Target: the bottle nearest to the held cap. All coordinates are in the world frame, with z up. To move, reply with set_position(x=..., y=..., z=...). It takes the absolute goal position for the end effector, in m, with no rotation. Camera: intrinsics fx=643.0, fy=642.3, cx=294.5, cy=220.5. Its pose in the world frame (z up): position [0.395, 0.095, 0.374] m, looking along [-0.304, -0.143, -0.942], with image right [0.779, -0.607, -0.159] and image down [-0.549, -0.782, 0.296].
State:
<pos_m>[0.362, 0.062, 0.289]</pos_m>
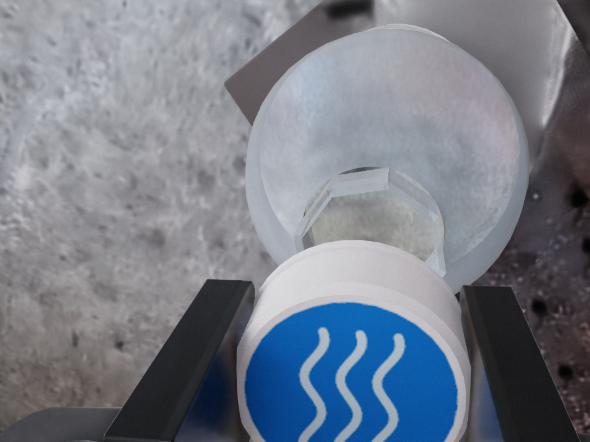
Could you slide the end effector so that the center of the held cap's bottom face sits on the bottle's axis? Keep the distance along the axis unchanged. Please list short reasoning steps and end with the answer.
Now at [0.362, 0.062, 0.289]
Move by [0.005, 0.005, 0.000]
x: 0.362 + 0.005 = 0.367
y: 0.062 + 0.005 = 0.067
z: 0.289 + 0.000 = 0.289
Final answer: set_position(x=0.367, y=0.067, z=0.289)

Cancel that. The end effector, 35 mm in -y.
set_position(x=0.362, y=0.027, z=0.289)
